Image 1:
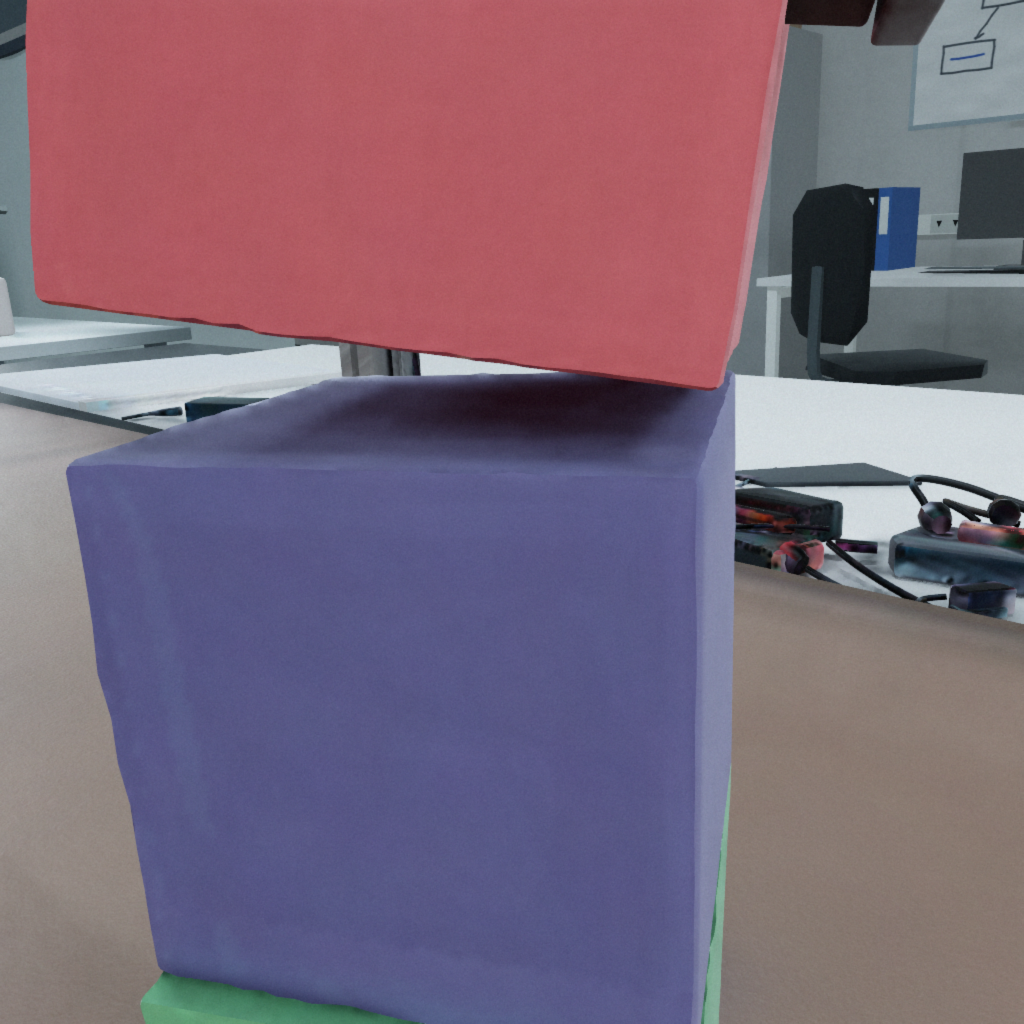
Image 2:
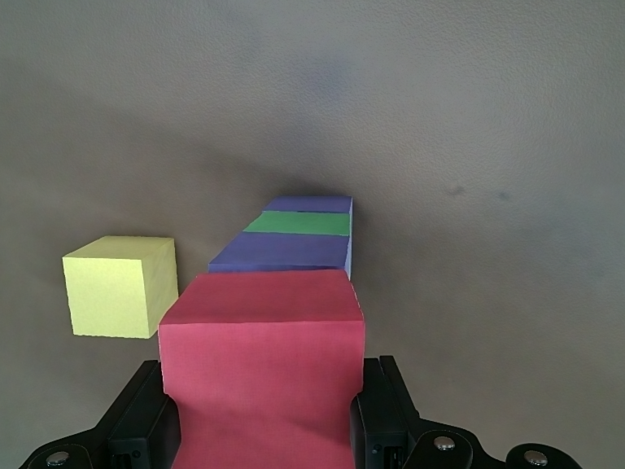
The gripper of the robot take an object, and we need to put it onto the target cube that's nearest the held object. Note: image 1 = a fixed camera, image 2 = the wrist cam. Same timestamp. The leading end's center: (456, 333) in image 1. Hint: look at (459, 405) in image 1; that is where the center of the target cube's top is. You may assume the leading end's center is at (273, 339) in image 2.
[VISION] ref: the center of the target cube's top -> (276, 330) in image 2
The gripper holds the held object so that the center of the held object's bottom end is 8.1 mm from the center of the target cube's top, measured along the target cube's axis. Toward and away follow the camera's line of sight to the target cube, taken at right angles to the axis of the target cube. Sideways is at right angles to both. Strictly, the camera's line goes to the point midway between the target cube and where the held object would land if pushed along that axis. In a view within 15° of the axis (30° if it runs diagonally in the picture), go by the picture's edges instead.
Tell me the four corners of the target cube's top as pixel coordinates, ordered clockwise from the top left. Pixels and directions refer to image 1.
(52, 462), (335, 370), (738, 367), (704, 476)
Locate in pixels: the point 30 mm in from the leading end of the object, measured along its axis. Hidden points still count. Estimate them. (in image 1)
(483, 39)
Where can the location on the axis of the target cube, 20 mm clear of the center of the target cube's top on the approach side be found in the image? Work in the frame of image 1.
(448, 221)
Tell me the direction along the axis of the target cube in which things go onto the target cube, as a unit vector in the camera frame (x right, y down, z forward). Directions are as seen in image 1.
[0.04, 0.96, 0.28]
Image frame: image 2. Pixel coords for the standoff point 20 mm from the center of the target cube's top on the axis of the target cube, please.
(267, 353)
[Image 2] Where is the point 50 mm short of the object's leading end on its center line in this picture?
(266, 403)
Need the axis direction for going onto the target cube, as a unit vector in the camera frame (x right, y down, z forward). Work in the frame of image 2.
[0.10, -0.25, 0.96]
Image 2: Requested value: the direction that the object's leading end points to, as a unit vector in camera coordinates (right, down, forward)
[-0.04, -0.18, 0.98]
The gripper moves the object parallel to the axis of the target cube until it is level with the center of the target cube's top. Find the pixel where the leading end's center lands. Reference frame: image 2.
(277, 330)
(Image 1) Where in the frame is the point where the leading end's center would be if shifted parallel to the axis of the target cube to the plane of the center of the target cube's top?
(460, 406)
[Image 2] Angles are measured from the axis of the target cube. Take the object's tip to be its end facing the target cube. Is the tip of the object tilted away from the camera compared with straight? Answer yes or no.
yes
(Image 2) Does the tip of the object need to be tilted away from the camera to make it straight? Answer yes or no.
no
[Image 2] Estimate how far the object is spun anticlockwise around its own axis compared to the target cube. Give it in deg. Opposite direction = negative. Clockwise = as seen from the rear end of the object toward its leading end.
1.1
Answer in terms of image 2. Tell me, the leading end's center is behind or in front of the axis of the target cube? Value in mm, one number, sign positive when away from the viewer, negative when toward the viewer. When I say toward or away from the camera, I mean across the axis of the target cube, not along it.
0
